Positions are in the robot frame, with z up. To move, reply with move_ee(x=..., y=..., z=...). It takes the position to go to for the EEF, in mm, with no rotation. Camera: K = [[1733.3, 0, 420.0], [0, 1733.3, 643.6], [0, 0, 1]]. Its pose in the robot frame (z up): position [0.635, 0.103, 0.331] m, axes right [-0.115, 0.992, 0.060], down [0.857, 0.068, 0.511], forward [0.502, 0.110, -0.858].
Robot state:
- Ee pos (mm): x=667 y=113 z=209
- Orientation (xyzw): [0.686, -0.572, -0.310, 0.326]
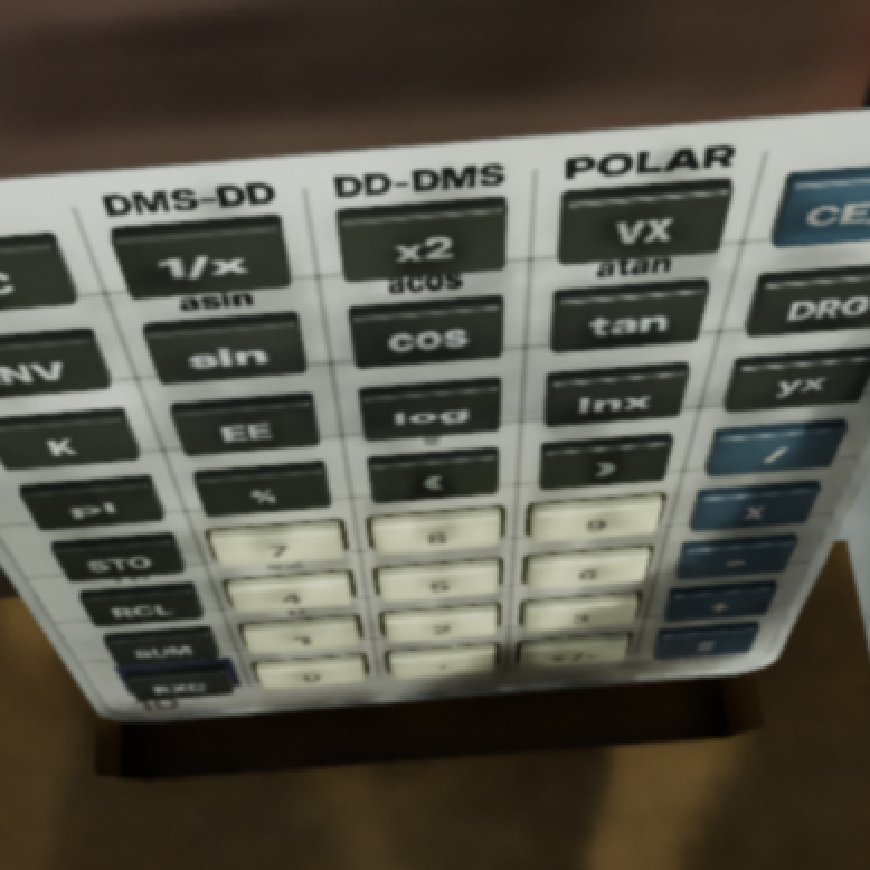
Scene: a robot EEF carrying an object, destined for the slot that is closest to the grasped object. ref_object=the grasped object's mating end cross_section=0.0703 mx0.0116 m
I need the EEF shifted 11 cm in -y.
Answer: move_ee(x=667, y=3, z=209)

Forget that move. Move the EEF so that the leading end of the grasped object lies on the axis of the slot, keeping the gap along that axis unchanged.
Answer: move_ee(x=667, y=112, z=209)
